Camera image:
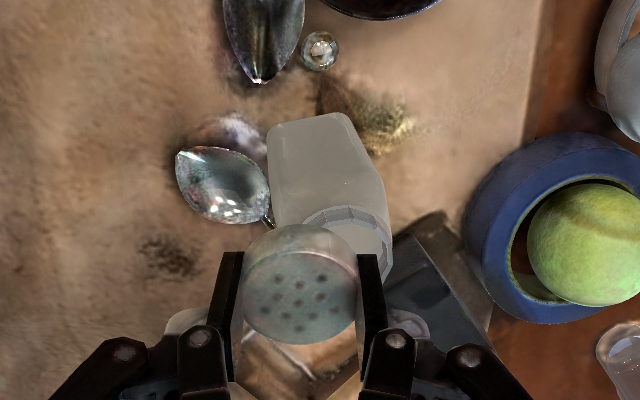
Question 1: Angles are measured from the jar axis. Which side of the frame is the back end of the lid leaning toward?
Left

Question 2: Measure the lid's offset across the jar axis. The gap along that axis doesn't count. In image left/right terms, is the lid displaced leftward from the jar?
Yes

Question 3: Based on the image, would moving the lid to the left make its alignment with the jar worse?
Yes

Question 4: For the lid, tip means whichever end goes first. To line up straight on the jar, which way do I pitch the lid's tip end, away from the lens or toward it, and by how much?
Away from the lens, 2°

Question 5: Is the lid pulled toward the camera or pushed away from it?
pulled
